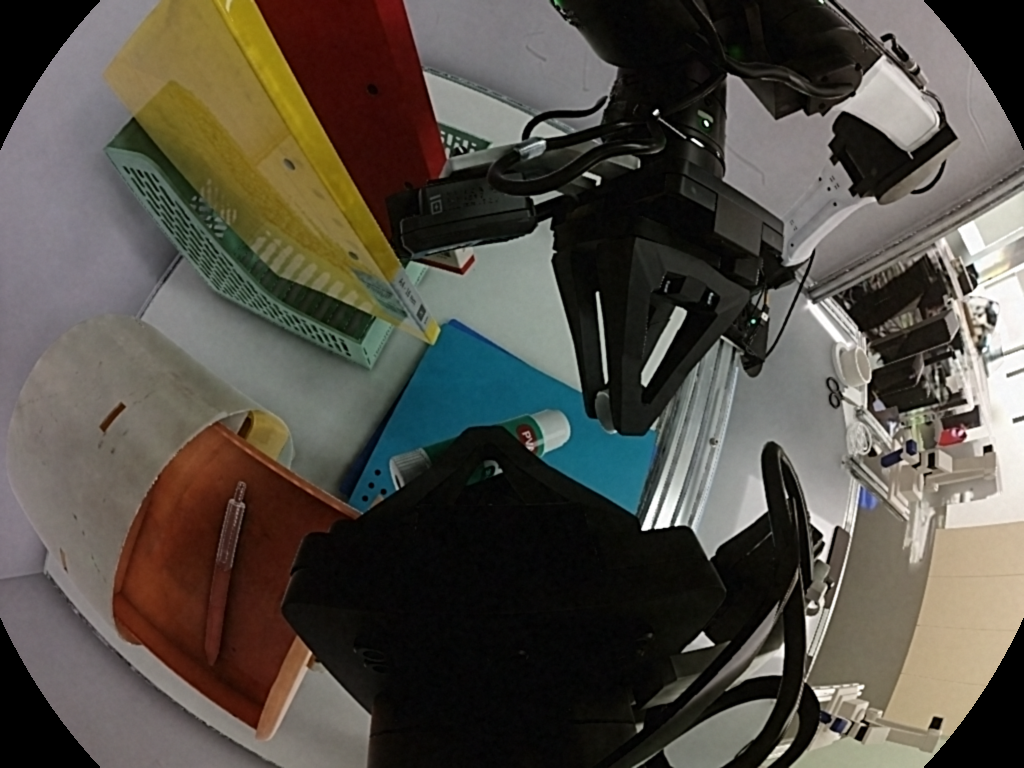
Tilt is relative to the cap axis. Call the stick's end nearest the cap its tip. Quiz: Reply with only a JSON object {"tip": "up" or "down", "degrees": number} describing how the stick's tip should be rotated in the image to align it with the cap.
{"tip": "down", "degrees": 5}
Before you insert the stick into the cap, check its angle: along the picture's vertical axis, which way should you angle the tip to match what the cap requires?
Down
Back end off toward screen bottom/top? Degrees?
Toward screen bottom, 5°
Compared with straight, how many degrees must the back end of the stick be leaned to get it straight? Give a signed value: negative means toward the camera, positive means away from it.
+16°
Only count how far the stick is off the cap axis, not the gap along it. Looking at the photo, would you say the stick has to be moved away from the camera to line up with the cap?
No
